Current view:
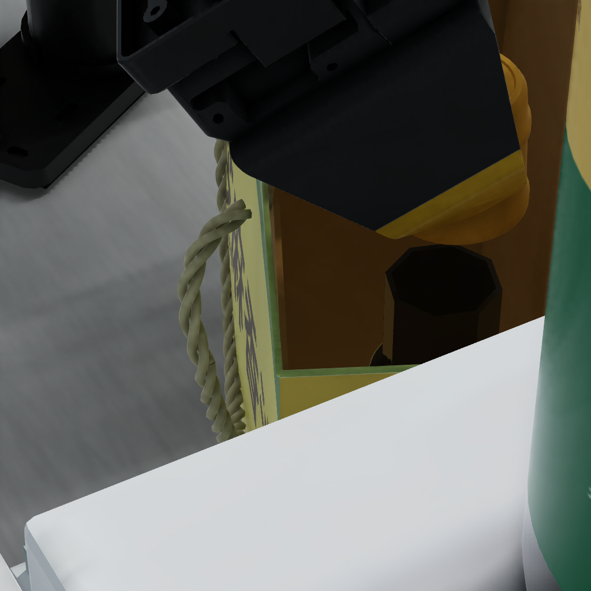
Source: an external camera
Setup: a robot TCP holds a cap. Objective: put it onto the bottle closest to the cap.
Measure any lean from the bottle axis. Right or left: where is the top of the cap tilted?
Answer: left

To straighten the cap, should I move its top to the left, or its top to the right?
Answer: Top to the right

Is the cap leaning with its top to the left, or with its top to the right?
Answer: Top to the left

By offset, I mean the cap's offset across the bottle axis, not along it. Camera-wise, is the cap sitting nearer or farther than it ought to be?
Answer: farther

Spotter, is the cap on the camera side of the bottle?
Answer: No

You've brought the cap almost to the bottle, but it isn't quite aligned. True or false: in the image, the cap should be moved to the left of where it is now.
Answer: True

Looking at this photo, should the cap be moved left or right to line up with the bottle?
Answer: It should be moved left.
